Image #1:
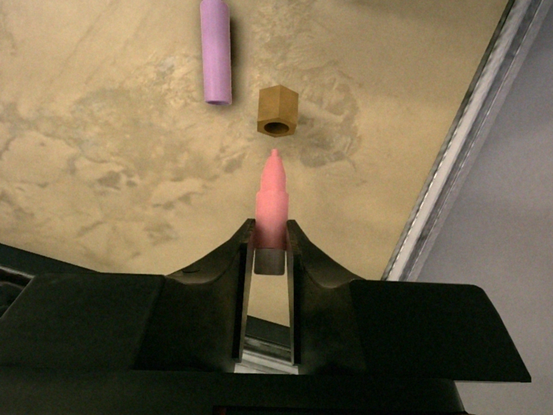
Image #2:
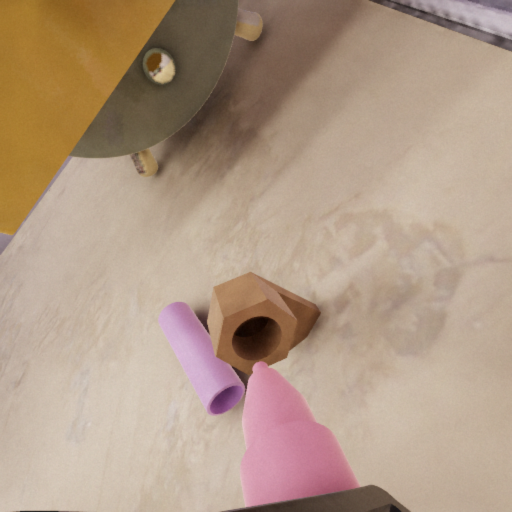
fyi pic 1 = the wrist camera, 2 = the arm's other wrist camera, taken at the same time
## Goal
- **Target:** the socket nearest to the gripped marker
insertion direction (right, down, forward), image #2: [-0.26, -0.35, 0.90]
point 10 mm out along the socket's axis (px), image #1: (275, 142)
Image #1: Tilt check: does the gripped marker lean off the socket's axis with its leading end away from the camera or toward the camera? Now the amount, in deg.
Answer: away, 5 degrees
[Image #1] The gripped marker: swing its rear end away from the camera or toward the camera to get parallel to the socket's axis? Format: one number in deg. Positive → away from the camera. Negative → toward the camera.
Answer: +5
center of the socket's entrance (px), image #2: (257, 338)
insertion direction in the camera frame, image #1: [0.05, -0.99, 0.15]
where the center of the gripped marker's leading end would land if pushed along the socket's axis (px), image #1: (276, 125)
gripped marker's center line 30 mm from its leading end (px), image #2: (289, 458)
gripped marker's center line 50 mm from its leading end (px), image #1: (271, 225)
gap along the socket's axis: 17 mm
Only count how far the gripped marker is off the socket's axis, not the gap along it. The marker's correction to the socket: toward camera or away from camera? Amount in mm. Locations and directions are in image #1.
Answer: Away from camera, 5 mm.
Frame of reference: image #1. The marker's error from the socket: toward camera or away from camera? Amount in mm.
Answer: Toward camera, 5 mm.
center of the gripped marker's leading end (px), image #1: (275, 149)
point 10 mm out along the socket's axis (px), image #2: (265, 357)
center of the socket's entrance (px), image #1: (276, 128)
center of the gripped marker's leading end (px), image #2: (259, 366)
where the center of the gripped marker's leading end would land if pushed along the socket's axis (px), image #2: (246, 333)
